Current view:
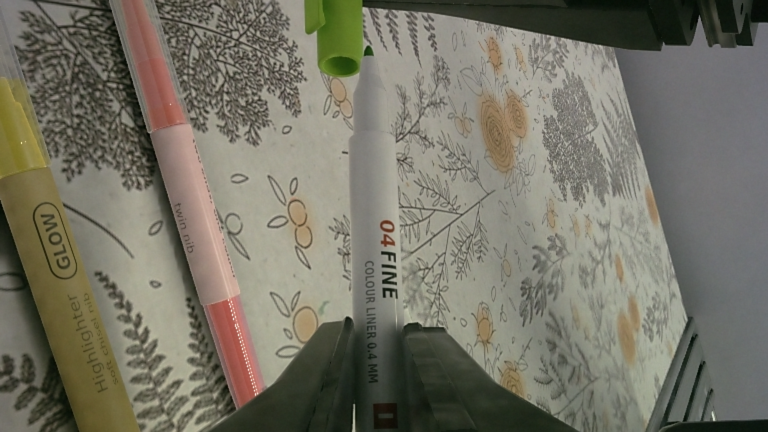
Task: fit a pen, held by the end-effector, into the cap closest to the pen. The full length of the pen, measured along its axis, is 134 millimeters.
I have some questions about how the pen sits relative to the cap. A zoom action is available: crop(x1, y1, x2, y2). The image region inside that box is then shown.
crop(250, 0, 450, 200)
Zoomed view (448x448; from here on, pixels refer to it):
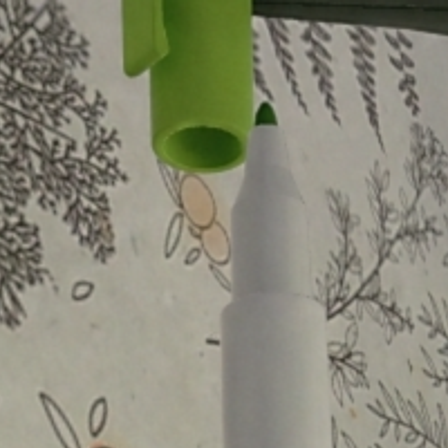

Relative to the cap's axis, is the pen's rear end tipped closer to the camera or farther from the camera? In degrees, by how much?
0°

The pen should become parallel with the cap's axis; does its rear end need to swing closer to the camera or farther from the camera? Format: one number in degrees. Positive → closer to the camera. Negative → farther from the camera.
0

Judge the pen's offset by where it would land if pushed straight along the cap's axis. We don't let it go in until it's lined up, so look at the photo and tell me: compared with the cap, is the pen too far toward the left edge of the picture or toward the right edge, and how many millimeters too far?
Toward the right edge, 6.6 mm

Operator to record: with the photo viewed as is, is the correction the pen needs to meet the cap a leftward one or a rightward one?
Leftward

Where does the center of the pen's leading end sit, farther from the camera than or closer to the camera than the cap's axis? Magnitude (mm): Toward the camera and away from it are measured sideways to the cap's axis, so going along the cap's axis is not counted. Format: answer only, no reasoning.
Closer, 11.9 mm

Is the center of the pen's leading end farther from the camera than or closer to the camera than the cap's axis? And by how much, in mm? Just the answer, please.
Closer, 11.9 mm
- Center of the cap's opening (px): (202, 147)
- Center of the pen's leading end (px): (265, 101)
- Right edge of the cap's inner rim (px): (242, 146)
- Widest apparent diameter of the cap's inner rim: 78 px
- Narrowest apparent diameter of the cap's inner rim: 41 px
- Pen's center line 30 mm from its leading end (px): (274, 375)
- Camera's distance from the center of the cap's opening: 18.7 cm
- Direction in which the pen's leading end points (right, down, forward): [-0.04, -0.94, 0.33]
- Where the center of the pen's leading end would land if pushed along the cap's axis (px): (264, 84)
